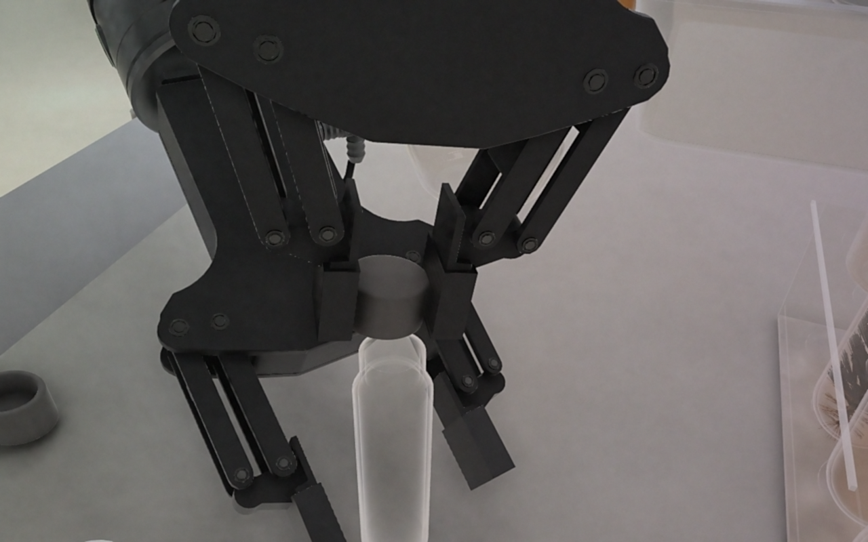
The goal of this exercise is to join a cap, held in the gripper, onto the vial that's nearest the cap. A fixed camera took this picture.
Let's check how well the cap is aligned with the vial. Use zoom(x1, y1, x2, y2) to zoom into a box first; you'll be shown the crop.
zoom(330, 250, 480, 400)
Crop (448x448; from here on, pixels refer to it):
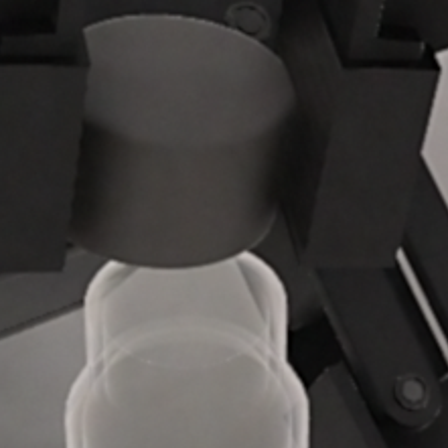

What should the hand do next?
Tilt the cap's top 7 degrees to the left and 4 degrees toward the viewer, pivoting on its leading end. Shift the cap 2.4 mm to the right and 7.9 mm toward the viewer. Then slide it straight on.
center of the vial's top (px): (186, 289)
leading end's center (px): (155, 199)
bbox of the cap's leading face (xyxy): [32, 131, 275, 274]
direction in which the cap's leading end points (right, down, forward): [-0.15, 0.85, 0.51]
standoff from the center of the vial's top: 3.0 mm
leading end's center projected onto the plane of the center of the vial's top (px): (156, 226)
